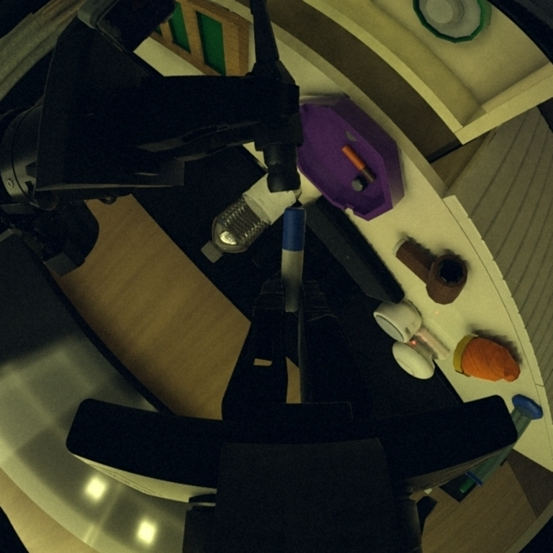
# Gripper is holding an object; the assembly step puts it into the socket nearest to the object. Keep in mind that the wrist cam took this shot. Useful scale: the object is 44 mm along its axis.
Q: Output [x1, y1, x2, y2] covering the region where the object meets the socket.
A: [230, 130, 380, 280]
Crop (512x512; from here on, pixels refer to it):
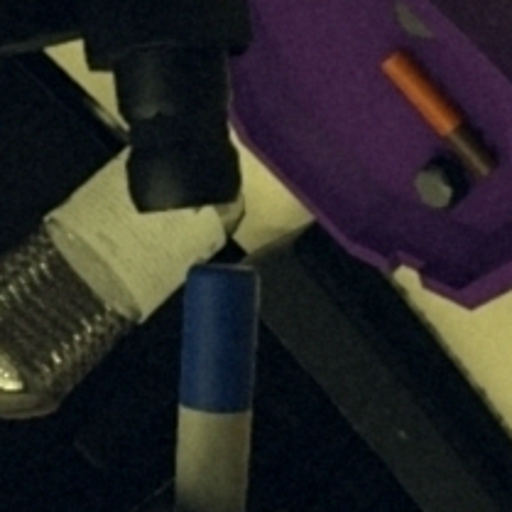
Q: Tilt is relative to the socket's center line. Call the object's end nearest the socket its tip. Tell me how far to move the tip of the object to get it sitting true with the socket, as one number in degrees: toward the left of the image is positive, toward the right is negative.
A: 10°
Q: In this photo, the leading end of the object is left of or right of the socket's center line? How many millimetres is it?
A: 3 mm right
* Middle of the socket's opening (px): (188, 207)
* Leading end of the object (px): (223, 266)
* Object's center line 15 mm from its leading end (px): (216, 389)
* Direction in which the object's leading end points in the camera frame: [0.04, -0.95, -0.32]
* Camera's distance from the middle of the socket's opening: 11.6 cm
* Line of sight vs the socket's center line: 90 degrees
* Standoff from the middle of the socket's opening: 7 mm
